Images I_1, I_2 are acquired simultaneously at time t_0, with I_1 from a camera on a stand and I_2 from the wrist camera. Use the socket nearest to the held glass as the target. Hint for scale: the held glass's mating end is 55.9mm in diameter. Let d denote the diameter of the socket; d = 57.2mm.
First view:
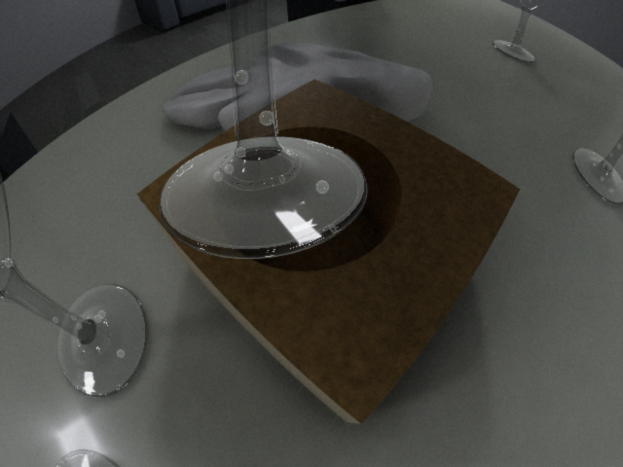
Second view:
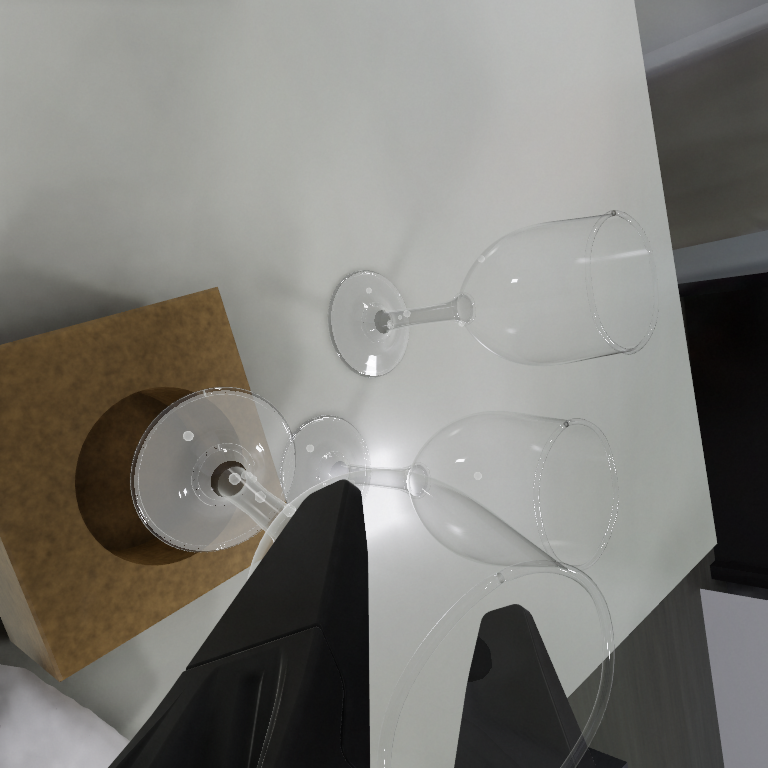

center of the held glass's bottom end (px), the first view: [261, 186]
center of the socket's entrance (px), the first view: [306, 184]
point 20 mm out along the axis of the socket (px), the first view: [302, 132]
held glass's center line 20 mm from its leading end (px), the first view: [255, 116]
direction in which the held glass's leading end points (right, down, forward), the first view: [-0.01, 0.76, 0.65]
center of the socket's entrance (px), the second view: [167, 475]
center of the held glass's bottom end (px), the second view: [217, 469]
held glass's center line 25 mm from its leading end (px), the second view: [245, 493]
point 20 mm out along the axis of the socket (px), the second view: [196, 478]
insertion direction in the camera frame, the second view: [-0.68, 0.04, 0.73]
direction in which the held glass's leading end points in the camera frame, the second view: [-0.54, -0.18, 0.82]
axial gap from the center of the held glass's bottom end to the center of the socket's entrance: 8.0 mm
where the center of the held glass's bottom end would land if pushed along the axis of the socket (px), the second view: [205, 468]
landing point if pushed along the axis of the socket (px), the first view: [266, 205]
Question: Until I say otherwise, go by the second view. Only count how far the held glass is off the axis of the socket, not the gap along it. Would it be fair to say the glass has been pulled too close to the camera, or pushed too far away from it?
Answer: pushed
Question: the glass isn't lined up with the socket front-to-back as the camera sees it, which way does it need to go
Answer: forward, toward the camera
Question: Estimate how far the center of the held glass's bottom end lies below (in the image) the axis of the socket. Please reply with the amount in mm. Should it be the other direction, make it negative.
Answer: -3.6
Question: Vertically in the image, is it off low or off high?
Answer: High
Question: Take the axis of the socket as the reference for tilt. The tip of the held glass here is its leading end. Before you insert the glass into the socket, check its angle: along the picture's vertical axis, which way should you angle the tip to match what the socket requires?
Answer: Down
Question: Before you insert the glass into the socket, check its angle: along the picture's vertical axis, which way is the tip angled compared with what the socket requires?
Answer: Up
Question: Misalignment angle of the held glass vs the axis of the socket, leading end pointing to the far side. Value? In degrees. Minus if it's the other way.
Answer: +7
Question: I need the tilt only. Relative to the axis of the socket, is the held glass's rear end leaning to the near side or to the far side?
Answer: near side
